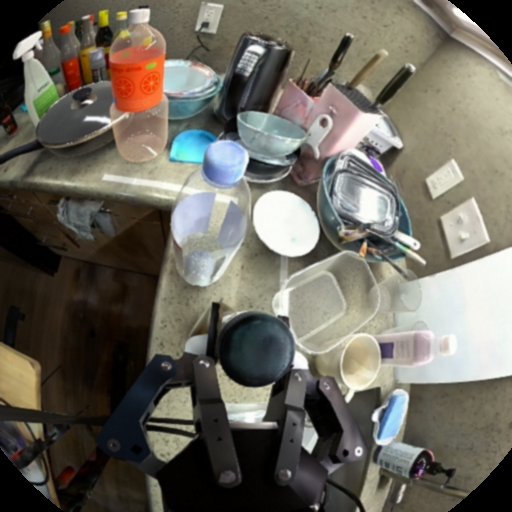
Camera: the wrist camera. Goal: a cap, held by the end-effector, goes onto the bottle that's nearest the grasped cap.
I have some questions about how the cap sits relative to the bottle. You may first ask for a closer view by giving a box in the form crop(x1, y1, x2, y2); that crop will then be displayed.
crop(180, 300, 310, 430)
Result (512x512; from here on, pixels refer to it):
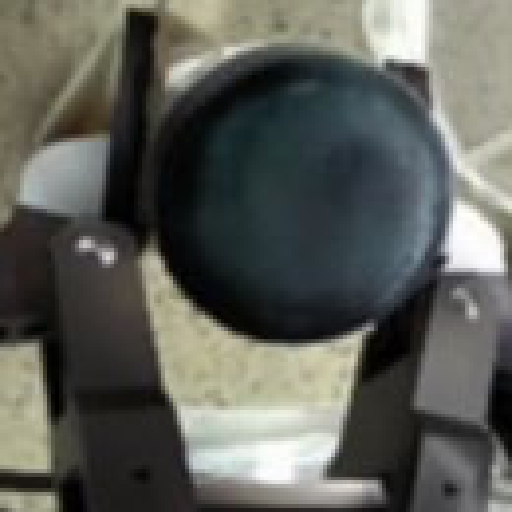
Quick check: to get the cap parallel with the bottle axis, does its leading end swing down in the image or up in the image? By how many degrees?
13° down
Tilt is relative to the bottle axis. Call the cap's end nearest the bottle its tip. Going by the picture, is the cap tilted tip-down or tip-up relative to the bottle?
tip-up
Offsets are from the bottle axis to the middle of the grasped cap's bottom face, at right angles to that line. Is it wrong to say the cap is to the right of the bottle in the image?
Yes
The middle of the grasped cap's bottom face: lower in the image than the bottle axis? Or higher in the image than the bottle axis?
lower
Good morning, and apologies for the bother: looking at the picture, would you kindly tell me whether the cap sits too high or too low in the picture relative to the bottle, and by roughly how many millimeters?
Too low, by 5 mm
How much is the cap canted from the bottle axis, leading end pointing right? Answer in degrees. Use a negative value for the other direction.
3
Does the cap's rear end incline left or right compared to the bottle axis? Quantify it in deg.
3° left
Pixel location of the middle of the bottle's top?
[264, 143]
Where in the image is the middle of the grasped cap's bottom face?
[287, 180]
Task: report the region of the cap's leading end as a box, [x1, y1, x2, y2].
[145, 41, 419, 307]
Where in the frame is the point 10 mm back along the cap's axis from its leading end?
[304, 199]
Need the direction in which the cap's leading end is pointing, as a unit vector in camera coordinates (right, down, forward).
[-0.24, 0.12, 0.96]
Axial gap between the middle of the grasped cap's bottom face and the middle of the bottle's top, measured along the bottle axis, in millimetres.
Hard to tell from nearly end-on: probably 13 to 29 mm. A look from the side would help.
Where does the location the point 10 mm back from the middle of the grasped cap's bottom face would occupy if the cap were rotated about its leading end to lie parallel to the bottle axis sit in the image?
[308, 183]
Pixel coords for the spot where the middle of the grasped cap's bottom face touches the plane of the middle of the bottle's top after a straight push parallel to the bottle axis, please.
[248, 172]
